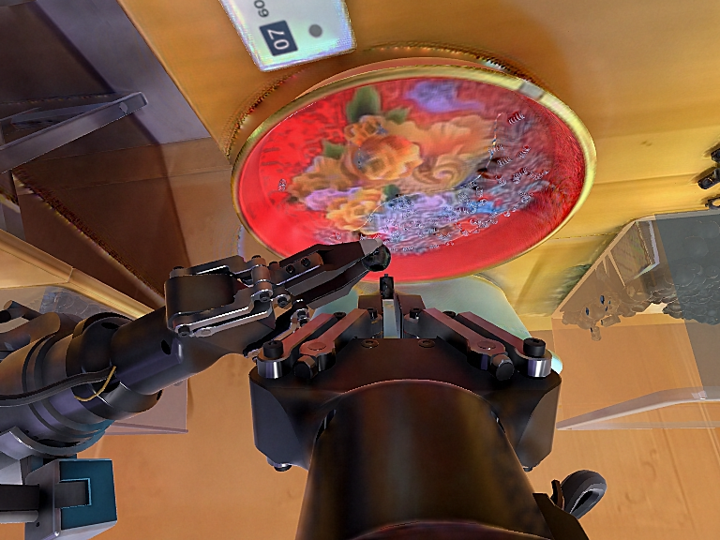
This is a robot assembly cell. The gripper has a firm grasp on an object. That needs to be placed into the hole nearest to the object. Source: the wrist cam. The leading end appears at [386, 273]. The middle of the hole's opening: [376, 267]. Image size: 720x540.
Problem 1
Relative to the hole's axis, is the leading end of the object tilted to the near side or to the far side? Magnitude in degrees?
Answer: Near side, 16°
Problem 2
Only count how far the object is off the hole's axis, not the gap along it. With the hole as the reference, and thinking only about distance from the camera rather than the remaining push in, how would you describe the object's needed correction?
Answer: Further from the camera
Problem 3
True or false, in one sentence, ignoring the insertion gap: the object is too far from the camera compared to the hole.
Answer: False, it is not too far from the camera.
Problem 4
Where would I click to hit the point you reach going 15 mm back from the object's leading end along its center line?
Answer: [386, 299]
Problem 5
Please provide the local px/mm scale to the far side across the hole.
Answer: 0.7
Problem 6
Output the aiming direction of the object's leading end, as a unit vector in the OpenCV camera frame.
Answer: [-0.01, -0.99, 0.16]
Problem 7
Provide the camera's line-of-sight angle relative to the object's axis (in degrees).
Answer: 82°
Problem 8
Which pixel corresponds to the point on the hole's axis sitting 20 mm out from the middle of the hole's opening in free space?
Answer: [377, 299]
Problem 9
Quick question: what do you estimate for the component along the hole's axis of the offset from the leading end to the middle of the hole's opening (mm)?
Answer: 5.2 mm
